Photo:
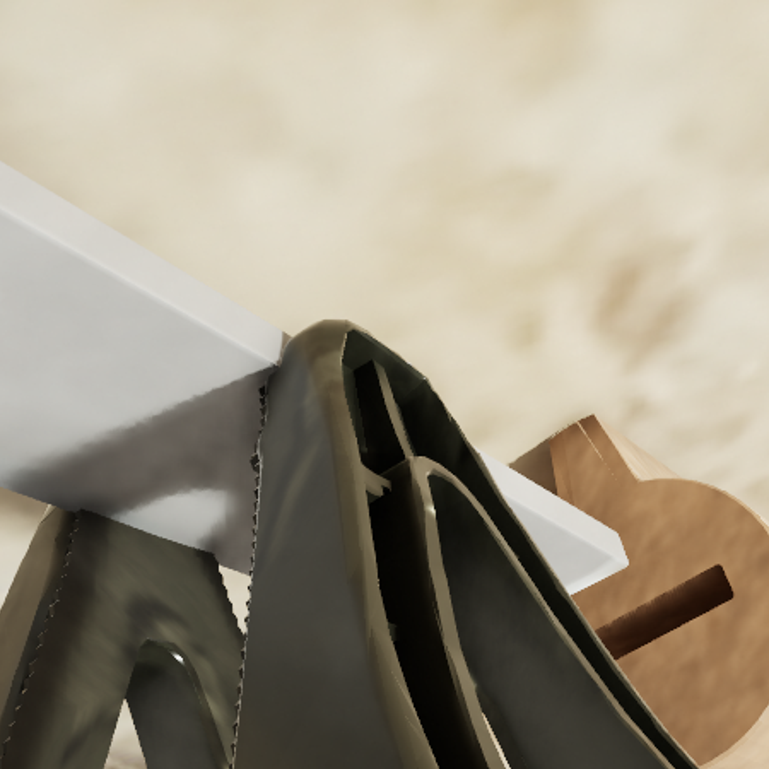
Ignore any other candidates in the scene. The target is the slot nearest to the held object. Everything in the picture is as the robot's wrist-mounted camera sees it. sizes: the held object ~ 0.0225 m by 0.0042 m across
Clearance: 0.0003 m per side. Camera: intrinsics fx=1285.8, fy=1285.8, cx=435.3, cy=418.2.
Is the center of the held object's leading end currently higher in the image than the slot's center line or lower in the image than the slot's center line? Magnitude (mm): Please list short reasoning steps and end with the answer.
Leading end at (536, 593), slot at (646, 623)
Gap along the axis ≈ 23.8 mm
Pushed straight in, it lands at (636, 640)
Its miss has a component of 20.1 px down in the image
Scale that way ≈ 8.17 px/mm
Offset = 20.1 / 8.17 = 2.5 mm
Final answer: 2.5 mm lower
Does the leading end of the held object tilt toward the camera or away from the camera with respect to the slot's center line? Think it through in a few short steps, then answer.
If it were straight, the held object would be seen about 34° from end-on
It's seen about 32° from end-on
Its rear end leans 34 - 32 = 2° toward the camera, so its leading end points away from the camera
Final answer: away
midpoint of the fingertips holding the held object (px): (234, 437)
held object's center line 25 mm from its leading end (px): (409, 534)
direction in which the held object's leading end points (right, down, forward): [0.54, 0.33, 0.77]
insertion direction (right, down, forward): [0.57, 0.34, 0.75]
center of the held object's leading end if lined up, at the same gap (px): (548, 574)
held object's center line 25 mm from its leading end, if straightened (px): (401, 529)
